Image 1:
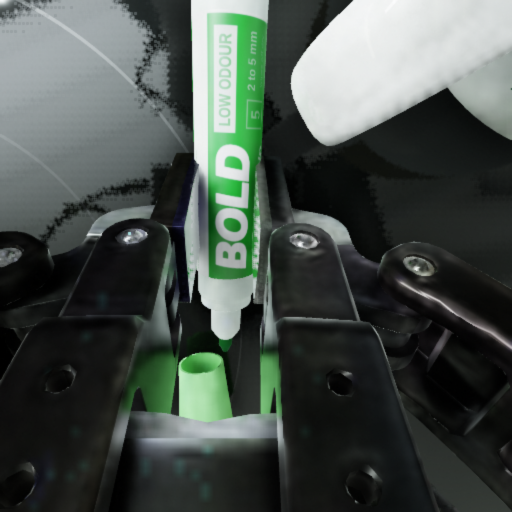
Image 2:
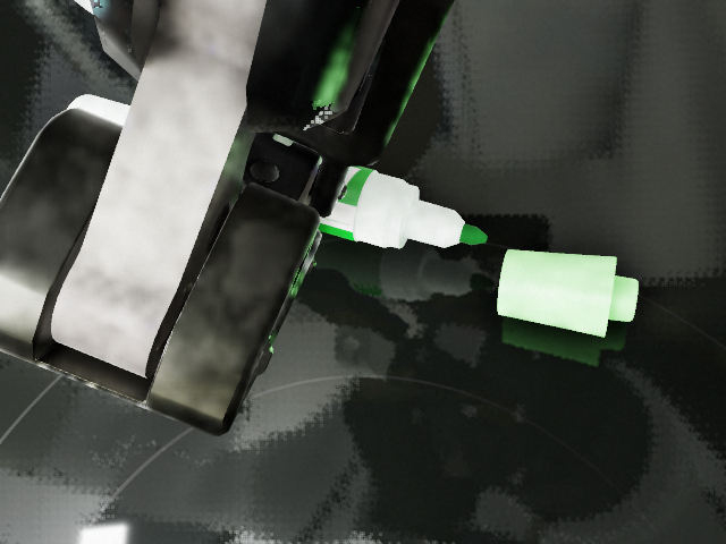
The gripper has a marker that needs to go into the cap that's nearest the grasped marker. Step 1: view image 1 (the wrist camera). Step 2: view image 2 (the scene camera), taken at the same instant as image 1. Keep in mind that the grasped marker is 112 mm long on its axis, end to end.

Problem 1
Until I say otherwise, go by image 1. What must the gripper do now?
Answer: Swing the marker's tail end 4 deg to the left and 10 deg further from the camera, pivoting on its leading end. Shift the marker 8 mm to the left and 4 mm further from the camera. Then push it straight in.
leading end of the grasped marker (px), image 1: (225, 350)
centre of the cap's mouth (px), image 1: (201, 362)
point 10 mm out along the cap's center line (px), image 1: (198, 335)
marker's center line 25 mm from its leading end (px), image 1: (226, 282)
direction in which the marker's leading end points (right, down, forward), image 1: [-0.04, 0.93, 0.35]
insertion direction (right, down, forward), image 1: [0.05, 0.98, 0.21]
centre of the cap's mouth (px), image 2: (503, 282)
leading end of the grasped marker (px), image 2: (486, 239)
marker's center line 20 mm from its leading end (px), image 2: (405, 217)
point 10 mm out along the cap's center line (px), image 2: (461, 275)
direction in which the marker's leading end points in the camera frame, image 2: [0.93, 0.28, -0.22]
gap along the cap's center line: 5 mm
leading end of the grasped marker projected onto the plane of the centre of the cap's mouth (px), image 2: (510, 242)
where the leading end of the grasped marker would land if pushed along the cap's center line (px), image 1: (226, 365)

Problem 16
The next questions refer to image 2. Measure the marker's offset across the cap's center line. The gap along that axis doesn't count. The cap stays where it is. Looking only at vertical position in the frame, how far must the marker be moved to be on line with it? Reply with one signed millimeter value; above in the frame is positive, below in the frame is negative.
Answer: -9 mm

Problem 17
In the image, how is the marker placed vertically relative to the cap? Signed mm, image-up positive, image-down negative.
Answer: +9 mm

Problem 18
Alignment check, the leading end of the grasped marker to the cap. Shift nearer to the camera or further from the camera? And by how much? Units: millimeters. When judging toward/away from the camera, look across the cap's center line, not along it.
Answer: 1 mm nearer

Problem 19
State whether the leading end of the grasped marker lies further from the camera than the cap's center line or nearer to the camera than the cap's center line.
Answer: further
